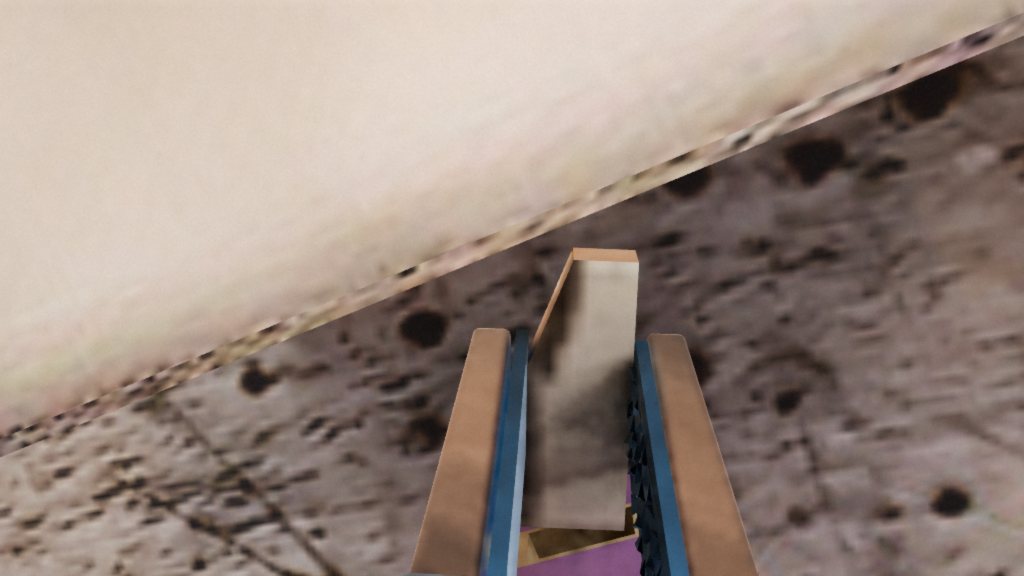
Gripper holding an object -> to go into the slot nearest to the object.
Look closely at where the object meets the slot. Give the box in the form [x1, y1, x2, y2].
[240, 126, 690, 576]
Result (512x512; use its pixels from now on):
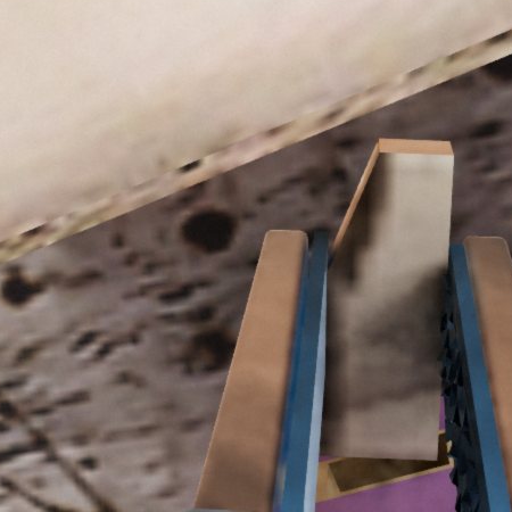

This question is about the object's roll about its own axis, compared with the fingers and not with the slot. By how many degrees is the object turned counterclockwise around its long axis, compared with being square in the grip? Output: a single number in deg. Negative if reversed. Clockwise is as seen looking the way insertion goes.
1

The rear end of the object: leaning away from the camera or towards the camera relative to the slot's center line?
towards

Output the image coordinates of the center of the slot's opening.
(386, 463)

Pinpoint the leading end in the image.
(377, 446)

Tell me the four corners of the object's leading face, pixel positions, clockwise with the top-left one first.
(320, 432), (434, 436), (437, 460), (319, 456)

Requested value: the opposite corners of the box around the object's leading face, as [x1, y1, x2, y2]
[319, 432, 437, 460]

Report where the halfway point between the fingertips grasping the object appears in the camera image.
(382, 292)

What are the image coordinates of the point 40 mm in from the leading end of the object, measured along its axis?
(386, 209)

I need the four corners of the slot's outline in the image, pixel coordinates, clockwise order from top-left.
(328, 463), (445, 432), (449, 464), (326, 495)

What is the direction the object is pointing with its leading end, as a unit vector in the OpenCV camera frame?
[0.00, 0.93, 0.37]

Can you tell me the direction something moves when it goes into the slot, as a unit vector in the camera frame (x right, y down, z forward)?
[0.34, 0.88, 0.33]

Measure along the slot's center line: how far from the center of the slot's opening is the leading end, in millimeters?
4 mm

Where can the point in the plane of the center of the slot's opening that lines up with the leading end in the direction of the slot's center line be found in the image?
(384, 464)

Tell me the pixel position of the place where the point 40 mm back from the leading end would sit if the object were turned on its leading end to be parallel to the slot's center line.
(286, 223)
